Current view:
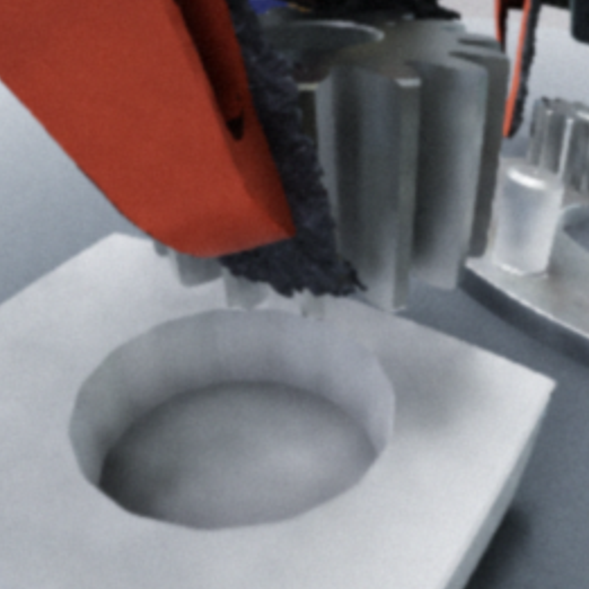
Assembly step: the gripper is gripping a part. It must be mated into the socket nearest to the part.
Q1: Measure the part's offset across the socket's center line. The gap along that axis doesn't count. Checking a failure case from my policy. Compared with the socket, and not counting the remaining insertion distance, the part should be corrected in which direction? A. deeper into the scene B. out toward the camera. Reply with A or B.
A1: B
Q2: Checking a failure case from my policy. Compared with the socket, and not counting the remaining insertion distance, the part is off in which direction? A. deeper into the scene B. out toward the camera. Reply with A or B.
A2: A
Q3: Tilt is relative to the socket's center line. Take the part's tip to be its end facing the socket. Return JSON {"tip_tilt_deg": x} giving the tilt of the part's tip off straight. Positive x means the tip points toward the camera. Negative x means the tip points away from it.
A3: {"tip_tilt_deg": -4}
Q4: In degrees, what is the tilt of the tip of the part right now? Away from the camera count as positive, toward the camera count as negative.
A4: +4°
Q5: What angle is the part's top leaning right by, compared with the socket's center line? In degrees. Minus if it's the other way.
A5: -2
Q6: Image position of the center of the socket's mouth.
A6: (229, 397)
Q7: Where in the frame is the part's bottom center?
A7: (319, 221)
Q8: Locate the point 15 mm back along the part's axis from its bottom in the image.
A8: (314, 114)
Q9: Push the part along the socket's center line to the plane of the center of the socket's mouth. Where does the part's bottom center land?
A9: (319, 338)
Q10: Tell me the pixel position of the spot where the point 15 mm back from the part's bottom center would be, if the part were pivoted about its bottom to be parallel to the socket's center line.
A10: (318, 111)
